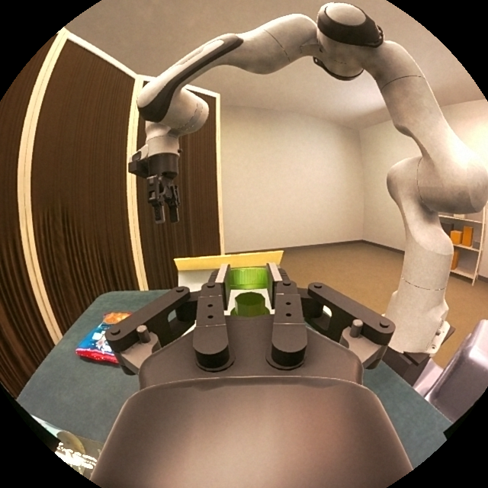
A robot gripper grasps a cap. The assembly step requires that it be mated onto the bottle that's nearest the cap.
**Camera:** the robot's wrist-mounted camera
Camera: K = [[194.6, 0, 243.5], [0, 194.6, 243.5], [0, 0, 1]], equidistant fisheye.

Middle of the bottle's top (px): (249, 298)
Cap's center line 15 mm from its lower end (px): (248, 270)
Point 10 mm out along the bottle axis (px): (249, 287)
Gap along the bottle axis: 8.0 mm
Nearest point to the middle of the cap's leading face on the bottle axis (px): (249, 289)
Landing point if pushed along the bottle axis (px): (249, 298)
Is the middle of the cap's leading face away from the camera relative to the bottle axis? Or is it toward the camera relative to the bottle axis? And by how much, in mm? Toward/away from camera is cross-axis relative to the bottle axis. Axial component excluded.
Away, 0.1 mm
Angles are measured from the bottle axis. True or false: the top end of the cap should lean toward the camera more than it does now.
True
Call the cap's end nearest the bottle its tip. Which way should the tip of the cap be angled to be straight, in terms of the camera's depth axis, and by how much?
Away from the camera, 26°
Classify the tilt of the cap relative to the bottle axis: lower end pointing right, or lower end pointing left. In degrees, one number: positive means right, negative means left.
0
